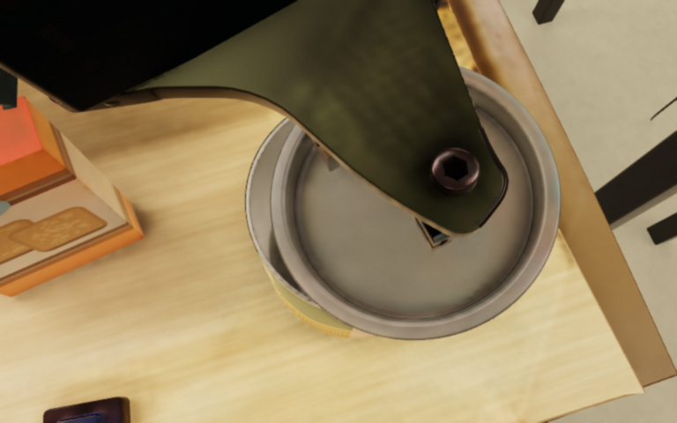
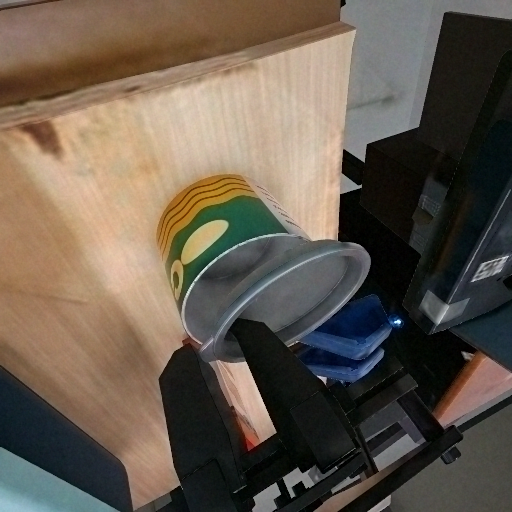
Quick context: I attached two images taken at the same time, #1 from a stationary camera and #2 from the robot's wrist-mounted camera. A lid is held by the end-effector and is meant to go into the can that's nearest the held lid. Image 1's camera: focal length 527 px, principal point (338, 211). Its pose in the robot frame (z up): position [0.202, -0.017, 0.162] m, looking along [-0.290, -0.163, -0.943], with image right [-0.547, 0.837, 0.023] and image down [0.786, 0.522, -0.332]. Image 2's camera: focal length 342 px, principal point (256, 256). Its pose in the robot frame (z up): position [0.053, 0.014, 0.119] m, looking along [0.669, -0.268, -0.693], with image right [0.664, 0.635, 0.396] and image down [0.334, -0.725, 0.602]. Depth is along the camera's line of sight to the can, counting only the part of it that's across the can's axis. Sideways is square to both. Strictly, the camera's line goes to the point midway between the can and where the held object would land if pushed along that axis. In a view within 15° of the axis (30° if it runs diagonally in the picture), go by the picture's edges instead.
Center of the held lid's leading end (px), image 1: (410, 200)
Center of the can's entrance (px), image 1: (366, 195)
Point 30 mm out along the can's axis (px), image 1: (376, 145)
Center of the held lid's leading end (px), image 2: (283, 293)
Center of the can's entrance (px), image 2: (258, 298)
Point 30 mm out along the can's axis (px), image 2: (292, 356)
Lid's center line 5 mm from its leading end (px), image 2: (290, 303)
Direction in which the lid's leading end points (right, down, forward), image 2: [-0.47, -0.72, 0.51]
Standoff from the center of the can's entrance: 9.3 mm
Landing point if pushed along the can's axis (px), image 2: (273, 277)
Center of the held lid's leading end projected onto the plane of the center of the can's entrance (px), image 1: (404, 213)
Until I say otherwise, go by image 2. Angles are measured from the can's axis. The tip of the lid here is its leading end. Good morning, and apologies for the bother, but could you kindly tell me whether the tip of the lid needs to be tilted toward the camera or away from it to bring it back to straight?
Away
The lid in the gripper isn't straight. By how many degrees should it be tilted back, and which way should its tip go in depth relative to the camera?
13°, tip away from the camera
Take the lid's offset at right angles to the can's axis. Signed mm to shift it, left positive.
9.5 mm
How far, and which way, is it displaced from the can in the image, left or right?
9.5 mm right
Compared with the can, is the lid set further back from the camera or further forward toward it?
Further forward
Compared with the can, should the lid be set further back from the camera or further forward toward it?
Further back
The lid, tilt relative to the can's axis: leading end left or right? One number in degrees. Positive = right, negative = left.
-1
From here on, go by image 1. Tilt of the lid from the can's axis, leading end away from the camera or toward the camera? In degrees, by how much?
Away, 11 degrees
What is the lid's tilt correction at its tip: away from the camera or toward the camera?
The tip needs 11° toward the camera.
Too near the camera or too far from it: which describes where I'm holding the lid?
Too near the camera.
